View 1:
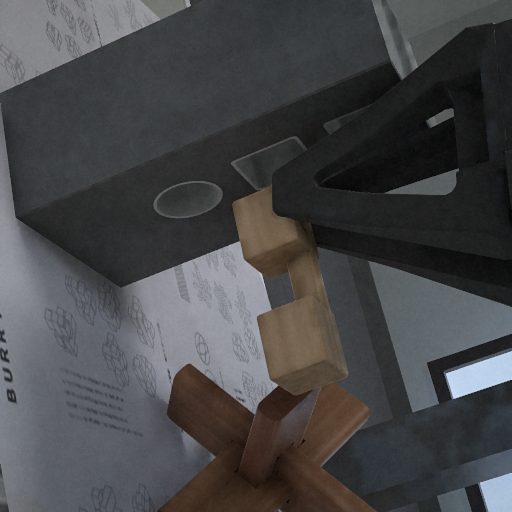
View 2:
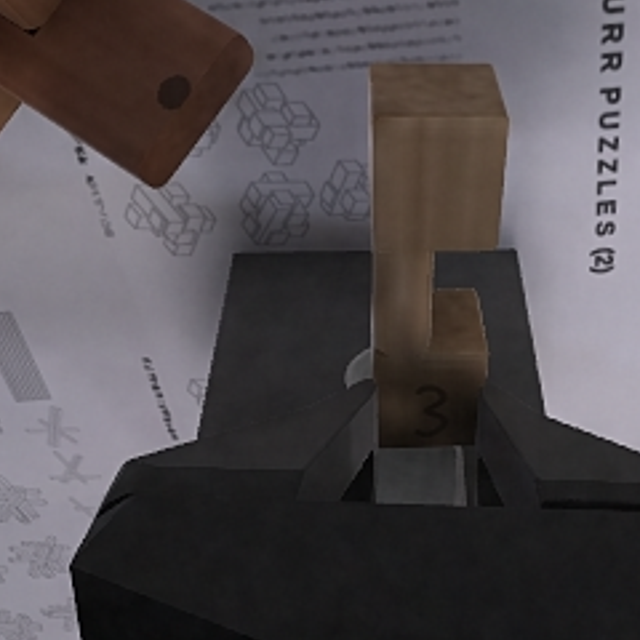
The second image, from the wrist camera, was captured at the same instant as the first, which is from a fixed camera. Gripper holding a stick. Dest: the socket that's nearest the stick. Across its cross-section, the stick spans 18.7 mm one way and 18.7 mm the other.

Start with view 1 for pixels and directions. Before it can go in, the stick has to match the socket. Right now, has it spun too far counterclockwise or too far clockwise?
counterclockwise

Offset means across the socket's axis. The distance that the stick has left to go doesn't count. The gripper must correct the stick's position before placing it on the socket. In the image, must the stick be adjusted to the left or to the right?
To the right

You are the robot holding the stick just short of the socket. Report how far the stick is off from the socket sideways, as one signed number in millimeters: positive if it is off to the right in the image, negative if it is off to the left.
-5.2 mm

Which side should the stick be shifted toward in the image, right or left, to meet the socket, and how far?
Right, 5.2 mm

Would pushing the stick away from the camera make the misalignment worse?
No

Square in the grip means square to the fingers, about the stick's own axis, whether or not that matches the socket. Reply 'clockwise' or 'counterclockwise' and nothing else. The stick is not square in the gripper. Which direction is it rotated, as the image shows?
counterclockwise
